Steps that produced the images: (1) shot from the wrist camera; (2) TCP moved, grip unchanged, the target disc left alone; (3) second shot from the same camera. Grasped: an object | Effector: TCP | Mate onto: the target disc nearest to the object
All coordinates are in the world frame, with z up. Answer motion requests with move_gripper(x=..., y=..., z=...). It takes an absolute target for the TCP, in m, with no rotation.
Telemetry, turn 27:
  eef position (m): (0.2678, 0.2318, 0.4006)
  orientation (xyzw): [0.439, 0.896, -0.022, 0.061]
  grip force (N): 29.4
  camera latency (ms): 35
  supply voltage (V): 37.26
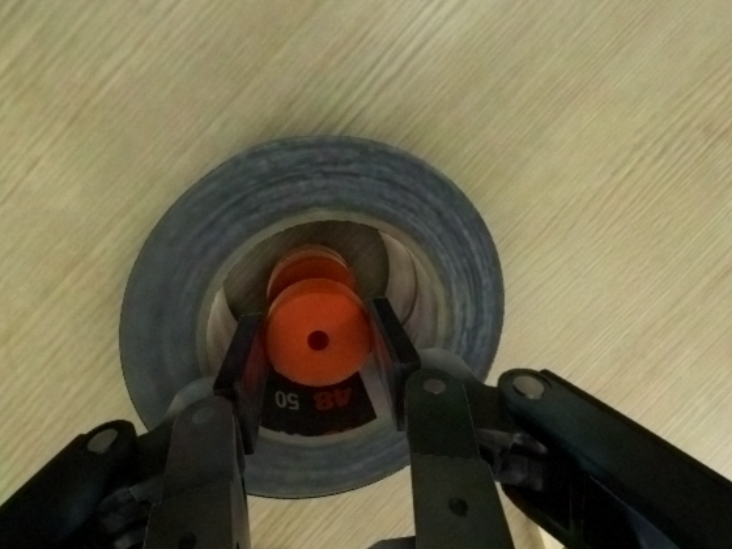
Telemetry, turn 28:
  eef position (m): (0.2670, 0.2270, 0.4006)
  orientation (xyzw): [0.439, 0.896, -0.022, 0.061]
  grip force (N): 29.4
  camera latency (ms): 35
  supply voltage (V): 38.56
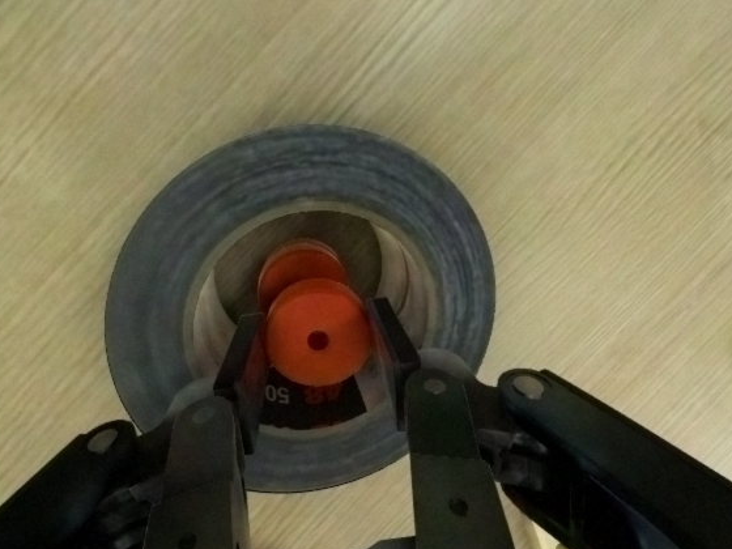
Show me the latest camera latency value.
35 ms

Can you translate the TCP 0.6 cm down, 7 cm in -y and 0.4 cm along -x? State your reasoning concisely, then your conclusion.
Now at (0.2670, 0.2270, 0.4006)
Move by (-0.0040, -0.0700, -0.0060)
x: 0.2670 - 0.0040 = 0.2630
y: 0.2270 - 0.0700 = 0.1570
z: 0.4006 - 0.0060 = 0.3946
Final answer: move_gripper(x=0.2630, y=0.1570, z=0.3946)
